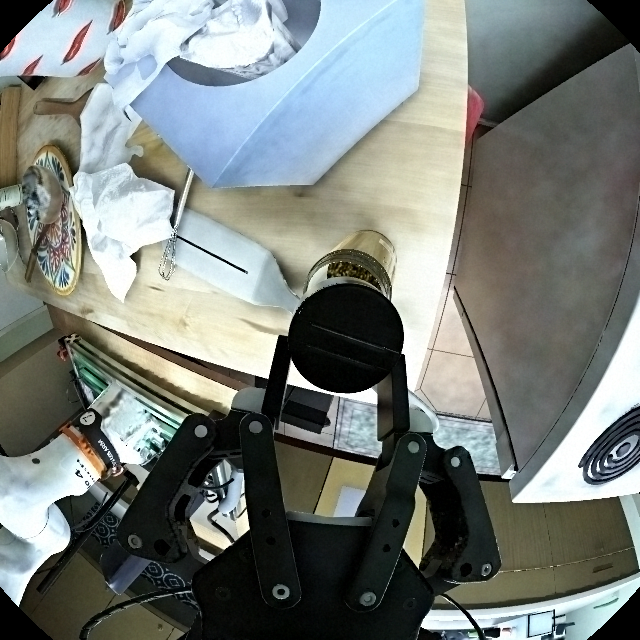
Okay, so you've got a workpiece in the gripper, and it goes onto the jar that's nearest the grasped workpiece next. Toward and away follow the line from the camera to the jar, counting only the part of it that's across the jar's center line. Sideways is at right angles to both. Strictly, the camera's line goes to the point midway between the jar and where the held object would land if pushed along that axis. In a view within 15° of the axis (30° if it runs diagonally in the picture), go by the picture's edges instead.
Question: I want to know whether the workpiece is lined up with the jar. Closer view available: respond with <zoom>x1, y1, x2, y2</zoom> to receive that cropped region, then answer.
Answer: <zoom>250, 190, 460, 400</zoom>
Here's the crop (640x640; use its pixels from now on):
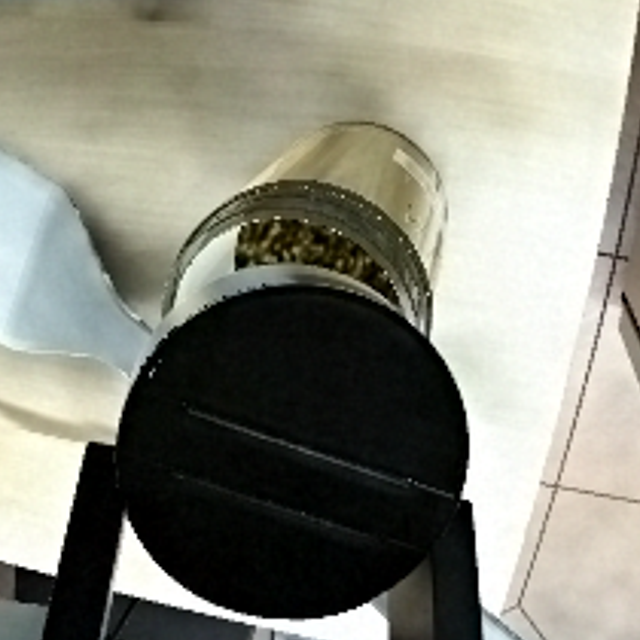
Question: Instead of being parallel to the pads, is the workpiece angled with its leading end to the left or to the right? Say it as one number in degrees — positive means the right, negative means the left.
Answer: 0
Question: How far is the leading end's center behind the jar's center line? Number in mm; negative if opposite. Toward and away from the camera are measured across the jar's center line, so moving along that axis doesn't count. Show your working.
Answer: Leading end at (283, 421), jar at (285, 337)
Gap along the axis ≈ 12.6 mm
Pushed straight on, it lands at (299, 387)
Its miss has a component of 38.2 px away from the viewer
Scale that way ≈ 5.39 px/mm
Offset = 38.2 / 5.39 = 7.1 mm
=> 7.1
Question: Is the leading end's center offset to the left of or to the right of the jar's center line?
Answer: Right
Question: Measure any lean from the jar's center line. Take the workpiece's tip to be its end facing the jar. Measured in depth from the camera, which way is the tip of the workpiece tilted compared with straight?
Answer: Away from the camera
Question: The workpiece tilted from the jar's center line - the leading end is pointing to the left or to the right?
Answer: Left
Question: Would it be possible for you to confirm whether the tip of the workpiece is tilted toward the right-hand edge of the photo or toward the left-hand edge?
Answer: It is tilted toward the left-hand edge.
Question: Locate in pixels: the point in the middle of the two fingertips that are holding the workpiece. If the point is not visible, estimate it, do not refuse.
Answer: (272, 494)
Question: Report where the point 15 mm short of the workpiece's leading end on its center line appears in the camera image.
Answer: (292, 453)
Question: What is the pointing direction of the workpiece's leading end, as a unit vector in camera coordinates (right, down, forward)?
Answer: [-0.01, -0.27, 0.96]
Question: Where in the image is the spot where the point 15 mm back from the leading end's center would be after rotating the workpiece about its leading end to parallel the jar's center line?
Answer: (261, 469)
